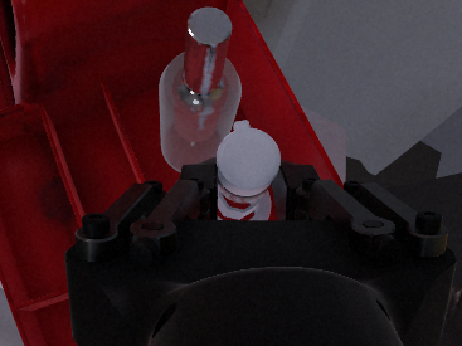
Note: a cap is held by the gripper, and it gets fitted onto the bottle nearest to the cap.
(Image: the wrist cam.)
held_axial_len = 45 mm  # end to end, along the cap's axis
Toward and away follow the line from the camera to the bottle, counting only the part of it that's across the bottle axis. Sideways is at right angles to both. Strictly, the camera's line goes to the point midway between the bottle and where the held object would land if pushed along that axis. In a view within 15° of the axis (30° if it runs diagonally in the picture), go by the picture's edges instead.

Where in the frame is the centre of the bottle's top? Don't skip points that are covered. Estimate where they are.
[240, 191]
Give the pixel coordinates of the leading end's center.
[243, 176]
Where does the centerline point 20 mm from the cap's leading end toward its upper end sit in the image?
[245, 168]
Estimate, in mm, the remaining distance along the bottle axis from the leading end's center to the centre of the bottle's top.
Hard to tell from nearly end-on: roughly 0 to 13 mm. A side view would settle it.
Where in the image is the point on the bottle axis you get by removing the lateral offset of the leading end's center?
[242, 188]
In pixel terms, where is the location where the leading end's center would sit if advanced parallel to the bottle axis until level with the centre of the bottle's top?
[241, 180]
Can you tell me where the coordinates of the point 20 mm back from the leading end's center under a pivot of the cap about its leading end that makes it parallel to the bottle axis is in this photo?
[249, 164]
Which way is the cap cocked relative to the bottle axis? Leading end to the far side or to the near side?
Far side
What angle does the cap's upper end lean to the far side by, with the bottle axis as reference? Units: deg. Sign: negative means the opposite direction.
-8
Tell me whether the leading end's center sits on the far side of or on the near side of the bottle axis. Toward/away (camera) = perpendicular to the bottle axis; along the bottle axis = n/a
Far side
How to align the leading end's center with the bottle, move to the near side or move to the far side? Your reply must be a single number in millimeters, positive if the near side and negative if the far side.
5
